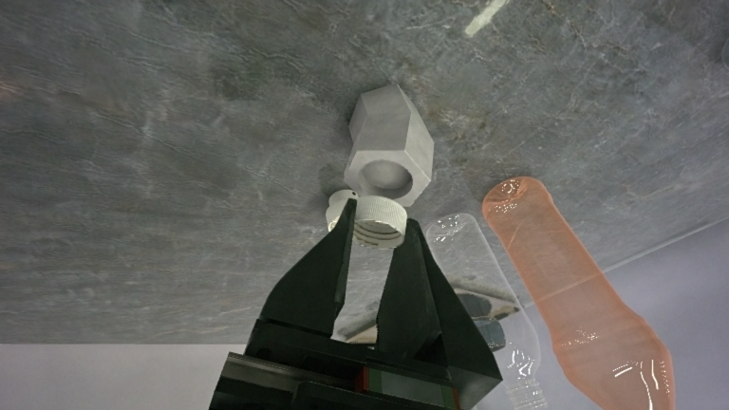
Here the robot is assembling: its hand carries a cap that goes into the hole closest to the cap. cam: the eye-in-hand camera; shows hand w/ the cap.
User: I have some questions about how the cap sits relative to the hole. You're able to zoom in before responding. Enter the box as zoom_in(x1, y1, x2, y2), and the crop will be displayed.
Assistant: zoom_in(310, 130, 450, 270)
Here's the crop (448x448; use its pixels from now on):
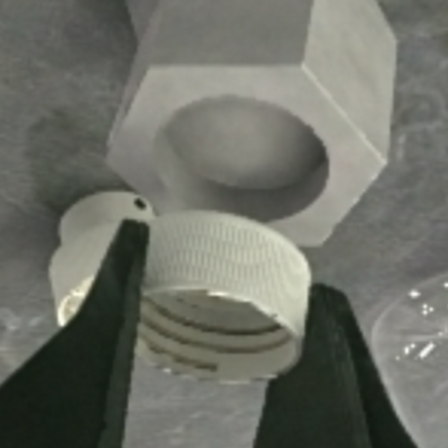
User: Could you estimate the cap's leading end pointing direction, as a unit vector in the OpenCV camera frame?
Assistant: [0.18, -0.83, 0.53]
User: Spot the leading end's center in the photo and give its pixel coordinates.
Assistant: x=218, y=260
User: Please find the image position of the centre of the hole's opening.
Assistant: x=239, y=163
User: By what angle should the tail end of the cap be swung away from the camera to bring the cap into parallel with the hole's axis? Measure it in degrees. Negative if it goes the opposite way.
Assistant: -7
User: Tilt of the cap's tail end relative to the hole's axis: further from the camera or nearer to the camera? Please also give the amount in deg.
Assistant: further, 7°
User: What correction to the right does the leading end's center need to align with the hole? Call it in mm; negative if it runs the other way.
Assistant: 0
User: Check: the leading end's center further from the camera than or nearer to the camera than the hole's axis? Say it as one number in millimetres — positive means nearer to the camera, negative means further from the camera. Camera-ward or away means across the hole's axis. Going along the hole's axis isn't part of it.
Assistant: 0
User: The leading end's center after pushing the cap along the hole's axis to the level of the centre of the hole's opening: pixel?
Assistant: x=238, y=163
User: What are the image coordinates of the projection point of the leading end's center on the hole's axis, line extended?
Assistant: x=219, y=260
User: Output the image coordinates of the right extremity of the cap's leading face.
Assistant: x=309, y=277
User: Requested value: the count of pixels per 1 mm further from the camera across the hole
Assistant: 4.1
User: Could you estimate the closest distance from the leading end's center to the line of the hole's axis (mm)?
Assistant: 0 mm
